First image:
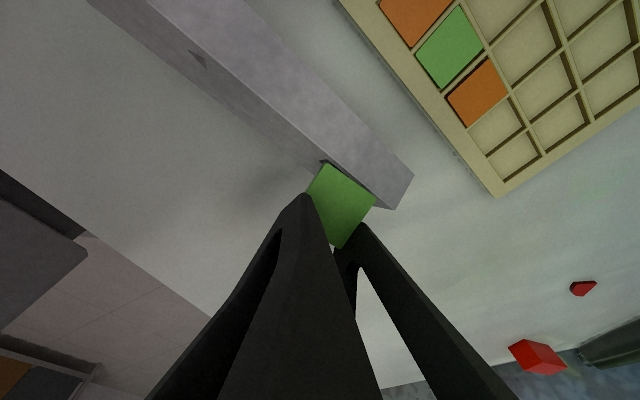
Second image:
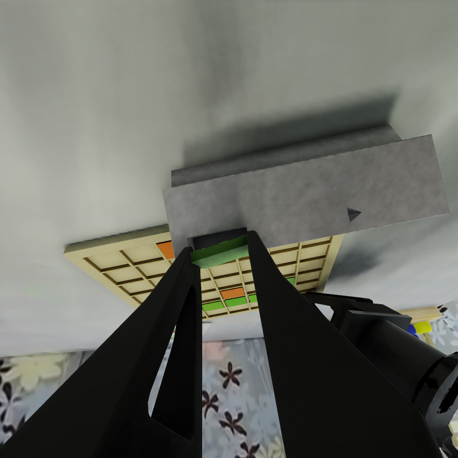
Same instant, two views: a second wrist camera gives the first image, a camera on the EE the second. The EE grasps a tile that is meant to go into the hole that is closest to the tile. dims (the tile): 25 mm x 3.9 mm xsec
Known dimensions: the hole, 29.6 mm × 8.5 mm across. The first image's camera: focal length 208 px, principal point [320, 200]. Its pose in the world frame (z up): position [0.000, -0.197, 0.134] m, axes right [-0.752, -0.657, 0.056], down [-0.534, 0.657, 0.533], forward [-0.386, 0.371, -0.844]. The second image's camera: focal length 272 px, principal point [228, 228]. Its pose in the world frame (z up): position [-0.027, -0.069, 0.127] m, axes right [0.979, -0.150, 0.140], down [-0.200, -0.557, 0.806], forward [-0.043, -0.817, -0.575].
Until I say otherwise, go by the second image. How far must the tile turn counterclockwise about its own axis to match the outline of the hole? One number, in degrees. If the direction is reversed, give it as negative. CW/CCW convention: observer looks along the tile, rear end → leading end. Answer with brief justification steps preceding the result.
Across its leading end, its midline runs from [203, 265] to [254, 249]
Matched to the hole, that would run from [203, 262] to [254, 252]
So it's rolled about 7° counterclockwise
So: -7

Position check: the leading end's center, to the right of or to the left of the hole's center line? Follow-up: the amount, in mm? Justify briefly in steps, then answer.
Leading end at [228, 257], hole at [218, 240]
Gap along the axis ≈ 1.9 mm
Pushed straight in, it lands at [228, 257]
Its miss has a component of 10.8 px right
Scale that way ≈ 2.08 px/mm
Offset = 10.8 / 2.08 = 5.2 mm
So: 5.2 mm right

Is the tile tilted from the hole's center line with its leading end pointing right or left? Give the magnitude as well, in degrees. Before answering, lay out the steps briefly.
Leading end at [228, 257]
20 mm back along its center line: [221, 250]
If it were straight, that would be at [226, 260]
The difference has a component of 4.7 px left
At about 2.5 px/mm, that's 4.7 / 2.5 = 1.9 mm
Its rear end leans asin(1.9 / 20) = 5° that way, so its leading end points right
So: 5 degrees right

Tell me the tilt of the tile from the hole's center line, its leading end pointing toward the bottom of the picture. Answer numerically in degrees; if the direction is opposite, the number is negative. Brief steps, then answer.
Leading end at [228, 257]
20 mm back along its center line: [221, 250]
If it were straight, that would be at [226, 260]
The difference has a component of 10.3 px toward the top of the picture
At about 2.51 px/mm, that's 10.3 / 2.51 = 4.1 mm
Its rear end leans asin(4.1 / 20) = 12° that way, so its leading end points toward the bottom of the picture
So: 12

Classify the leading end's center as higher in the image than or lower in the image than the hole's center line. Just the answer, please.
lower

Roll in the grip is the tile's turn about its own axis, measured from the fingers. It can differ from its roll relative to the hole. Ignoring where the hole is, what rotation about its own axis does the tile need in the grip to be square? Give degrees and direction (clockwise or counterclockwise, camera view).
9° clockwise

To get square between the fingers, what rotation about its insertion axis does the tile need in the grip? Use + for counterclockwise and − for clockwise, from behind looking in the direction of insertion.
-9°
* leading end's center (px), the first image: [351, 180]
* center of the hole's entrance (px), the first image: [348, 181]
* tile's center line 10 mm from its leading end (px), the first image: [336, 202]
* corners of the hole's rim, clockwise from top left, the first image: [318, 160], [326, 158], [377, 200], [365, 198]
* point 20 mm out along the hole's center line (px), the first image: [323, 221]
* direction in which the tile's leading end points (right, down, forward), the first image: [0.56, -0.82, -0.08]
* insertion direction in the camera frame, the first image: [0.52, -0.84, 0.14]
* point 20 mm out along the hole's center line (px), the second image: [213, 240]
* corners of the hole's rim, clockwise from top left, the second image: [186, 237], [246, 225], [250, 243], [189, 254]
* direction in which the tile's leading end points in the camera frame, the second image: [0.14, 0.24, 0.96]
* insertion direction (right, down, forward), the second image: [0.05, 0.03, 1.00]
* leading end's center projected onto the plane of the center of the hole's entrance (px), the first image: [354, 176]

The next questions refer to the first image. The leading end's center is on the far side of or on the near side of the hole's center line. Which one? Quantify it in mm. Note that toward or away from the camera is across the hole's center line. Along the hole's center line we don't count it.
9.5 mm to the near side

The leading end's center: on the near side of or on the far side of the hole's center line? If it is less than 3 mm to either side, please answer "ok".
near side
